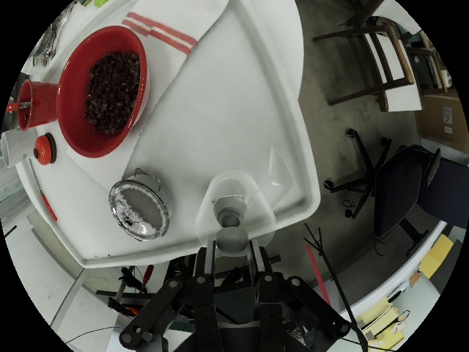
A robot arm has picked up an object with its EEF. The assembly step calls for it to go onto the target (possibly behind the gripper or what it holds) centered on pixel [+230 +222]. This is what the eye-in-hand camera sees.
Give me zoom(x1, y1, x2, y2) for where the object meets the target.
zoom(200, 190, 300, 290)
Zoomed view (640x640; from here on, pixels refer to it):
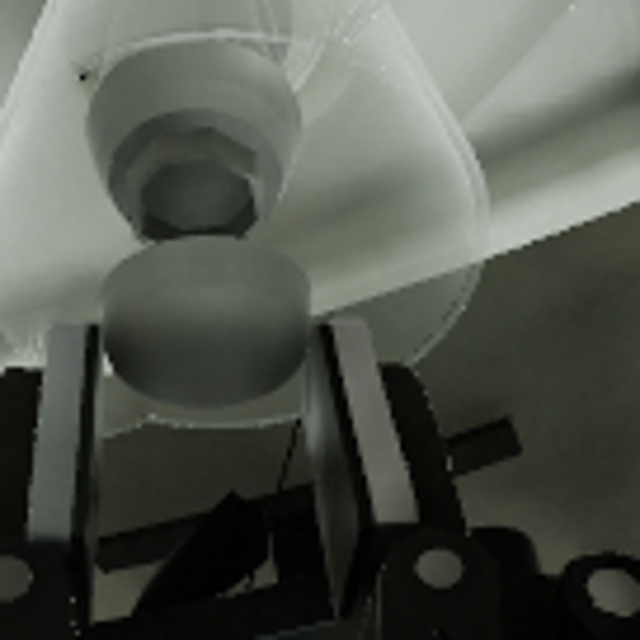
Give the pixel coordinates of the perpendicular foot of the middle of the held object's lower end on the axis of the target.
(199, 331)
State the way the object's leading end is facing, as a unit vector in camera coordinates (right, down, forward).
[-0.04, -0.52, 0.86]
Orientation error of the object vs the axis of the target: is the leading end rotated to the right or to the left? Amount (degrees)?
0°
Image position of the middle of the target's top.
(196, 210)
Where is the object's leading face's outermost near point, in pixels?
(203, 235)
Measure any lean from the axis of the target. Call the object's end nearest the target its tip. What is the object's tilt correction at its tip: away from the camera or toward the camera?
The tip needs 10° away from the camera.
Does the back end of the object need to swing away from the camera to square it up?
No
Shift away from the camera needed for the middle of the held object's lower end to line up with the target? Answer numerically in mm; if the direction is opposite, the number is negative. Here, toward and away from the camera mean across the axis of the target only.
5.4
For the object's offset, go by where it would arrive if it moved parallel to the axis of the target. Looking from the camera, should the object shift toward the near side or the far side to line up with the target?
Far side
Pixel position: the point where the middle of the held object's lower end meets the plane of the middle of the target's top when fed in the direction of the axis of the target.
(201, 183)
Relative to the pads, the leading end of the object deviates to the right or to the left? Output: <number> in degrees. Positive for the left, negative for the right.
0
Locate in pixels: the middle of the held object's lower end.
(205, 304)
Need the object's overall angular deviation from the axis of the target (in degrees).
10°
